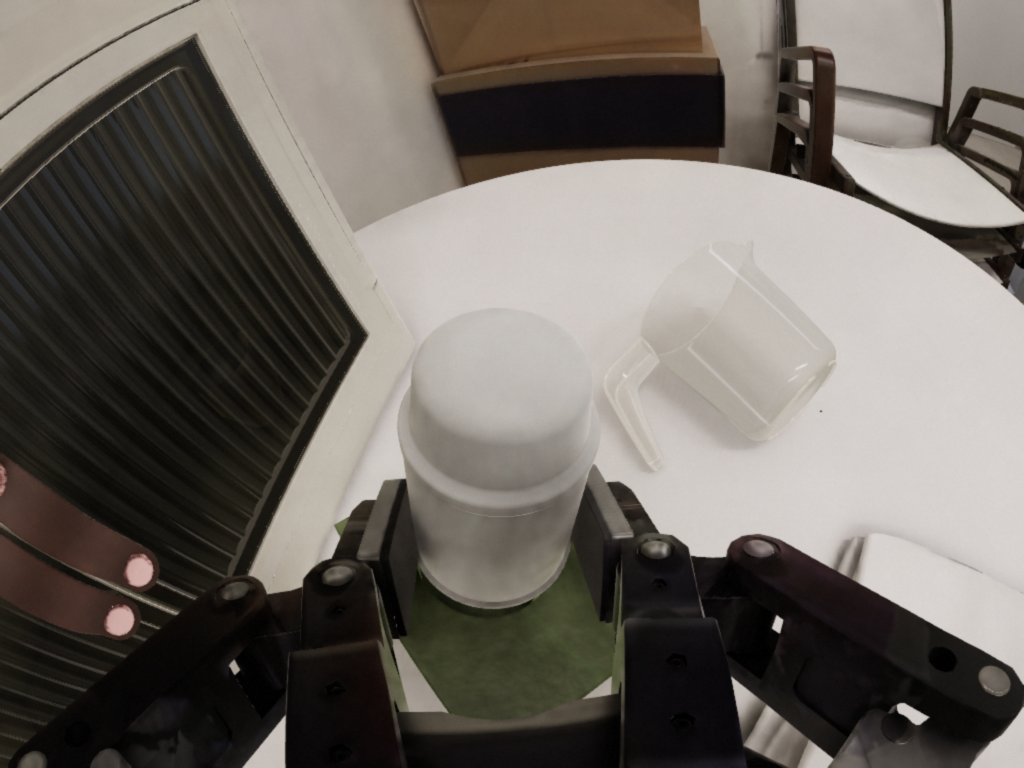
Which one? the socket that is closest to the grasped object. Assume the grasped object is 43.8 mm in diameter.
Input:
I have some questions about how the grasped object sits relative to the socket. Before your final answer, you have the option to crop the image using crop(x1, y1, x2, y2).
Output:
crop(190, 280, 650, 740)
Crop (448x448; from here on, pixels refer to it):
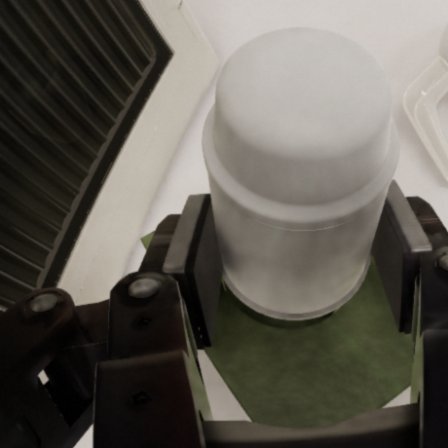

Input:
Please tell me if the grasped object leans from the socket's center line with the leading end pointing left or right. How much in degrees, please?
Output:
2 degrees right

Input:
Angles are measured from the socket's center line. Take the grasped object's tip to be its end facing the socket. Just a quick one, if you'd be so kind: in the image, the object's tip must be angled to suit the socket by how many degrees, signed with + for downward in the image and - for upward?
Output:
-8°

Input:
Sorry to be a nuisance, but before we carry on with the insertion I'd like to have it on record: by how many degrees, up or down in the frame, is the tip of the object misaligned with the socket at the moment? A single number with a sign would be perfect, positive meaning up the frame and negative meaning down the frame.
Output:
-8°

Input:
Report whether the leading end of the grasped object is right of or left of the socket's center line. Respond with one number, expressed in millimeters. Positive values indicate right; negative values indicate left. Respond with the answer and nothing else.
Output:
+1

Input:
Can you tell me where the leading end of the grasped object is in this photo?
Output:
(293, 248)

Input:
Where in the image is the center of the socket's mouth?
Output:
(288, 260)

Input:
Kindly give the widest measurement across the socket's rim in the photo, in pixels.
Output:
139

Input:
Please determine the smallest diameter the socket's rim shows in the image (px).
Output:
132

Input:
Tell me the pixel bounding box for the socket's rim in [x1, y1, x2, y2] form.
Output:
[218, 196, 357, 328]

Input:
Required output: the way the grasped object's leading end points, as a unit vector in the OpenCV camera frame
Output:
[-0.08, 0.66, 0.75]

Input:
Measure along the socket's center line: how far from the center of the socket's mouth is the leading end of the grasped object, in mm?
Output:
Can't tell exactly from nearly end-on: probably 5 to 21 mm. A side view would help.

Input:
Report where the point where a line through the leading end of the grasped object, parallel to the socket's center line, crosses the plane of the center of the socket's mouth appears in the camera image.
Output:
(290, 261)

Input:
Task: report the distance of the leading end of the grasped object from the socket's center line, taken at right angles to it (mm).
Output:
1
